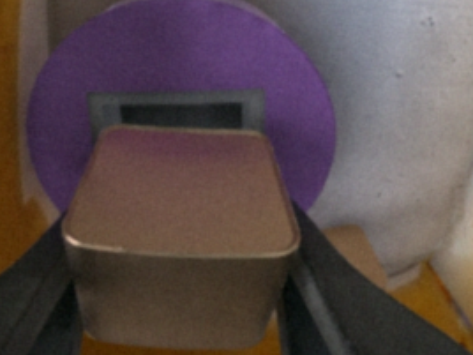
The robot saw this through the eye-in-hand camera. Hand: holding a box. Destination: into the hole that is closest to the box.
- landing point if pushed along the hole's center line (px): [184, 161]
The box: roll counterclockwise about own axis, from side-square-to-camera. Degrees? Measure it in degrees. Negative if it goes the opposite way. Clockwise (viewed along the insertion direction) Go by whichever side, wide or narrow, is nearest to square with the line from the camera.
-0.6
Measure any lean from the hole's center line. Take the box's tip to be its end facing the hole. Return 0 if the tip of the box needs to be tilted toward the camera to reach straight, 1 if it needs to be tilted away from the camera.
1
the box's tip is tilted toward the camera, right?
yes
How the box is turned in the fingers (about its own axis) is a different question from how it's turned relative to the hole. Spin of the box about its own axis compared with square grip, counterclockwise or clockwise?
clockwise
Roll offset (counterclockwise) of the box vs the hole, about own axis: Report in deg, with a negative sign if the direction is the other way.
-4.9
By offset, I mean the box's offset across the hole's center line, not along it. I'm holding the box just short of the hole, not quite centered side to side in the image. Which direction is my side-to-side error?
Rightward.
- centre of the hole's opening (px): [177, 160]
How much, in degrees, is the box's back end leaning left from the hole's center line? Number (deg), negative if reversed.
-1.6
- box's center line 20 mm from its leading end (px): [180, 228]
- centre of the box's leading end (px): [182, 181]
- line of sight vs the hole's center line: 32.0 degrees
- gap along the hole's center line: 12 mm
